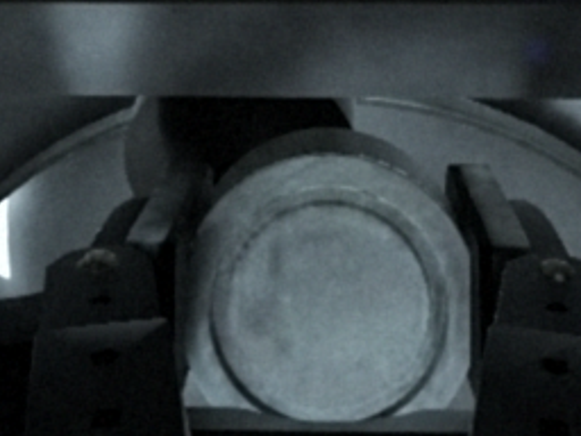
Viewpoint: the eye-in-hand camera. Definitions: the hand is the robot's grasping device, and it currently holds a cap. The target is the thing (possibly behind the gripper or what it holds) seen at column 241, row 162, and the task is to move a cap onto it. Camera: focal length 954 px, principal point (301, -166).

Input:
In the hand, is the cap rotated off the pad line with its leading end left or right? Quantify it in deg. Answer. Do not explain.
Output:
Left, 1°
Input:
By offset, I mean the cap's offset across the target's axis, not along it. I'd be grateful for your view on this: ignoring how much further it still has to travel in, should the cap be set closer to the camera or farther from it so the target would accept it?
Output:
farther
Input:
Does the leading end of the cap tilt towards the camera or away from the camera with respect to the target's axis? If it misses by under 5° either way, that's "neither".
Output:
Away
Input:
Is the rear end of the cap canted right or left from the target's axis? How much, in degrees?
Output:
Left, 1°
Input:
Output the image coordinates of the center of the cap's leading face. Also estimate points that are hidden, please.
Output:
(327, 267)
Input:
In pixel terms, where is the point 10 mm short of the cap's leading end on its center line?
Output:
(328, 298)
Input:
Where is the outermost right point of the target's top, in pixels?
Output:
(360, 167)
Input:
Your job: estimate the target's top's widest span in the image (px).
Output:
238 px
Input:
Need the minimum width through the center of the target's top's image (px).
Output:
195 px
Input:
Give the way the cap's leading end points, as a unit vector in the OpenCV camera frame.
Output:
[0.01, 0.04, 1.00]
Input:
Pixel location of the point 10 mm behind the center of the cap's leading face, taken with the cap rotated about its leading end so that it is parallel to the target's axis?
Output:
(328, 323)
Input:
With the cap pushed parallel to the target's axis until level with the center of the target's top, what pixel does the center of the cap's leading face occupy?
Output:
(325, 158)
